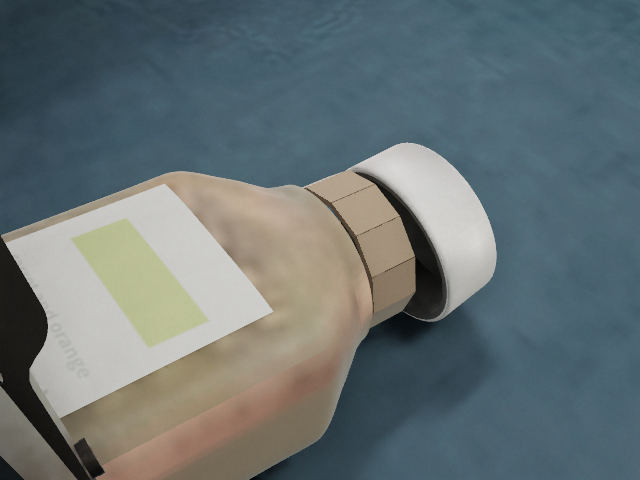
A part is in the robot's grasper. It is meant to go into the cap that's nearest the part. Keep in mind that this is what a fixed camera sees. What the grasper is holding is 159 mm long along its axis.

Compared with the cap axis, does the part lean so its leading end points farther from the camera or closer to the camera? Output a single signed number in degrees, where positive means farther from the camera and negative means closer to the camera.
7
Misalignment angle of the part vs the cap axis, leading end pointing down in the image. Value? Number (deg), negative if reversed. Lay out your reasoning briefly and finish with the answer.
Leading end at [365, 242]
50 mm back along its center line: [172, 333]
If it were straight, that would be at [179, 357]
The difference has a component of 24.2 px up in the image
At about 4.86 px/mm, that's 24.2 / 4.86 = 5.0 mm
Its rear end leans asin(5.0 / 50) = 6° that way, so its leading end points down in the image
=> 6
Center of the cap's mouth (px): [388, 247]
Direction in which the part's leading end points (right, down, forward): [0.81, -0.36, 0.46]
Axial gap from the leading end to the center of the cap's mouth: 4.7 mm
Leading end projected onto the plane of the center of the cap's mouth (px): [380, 233]
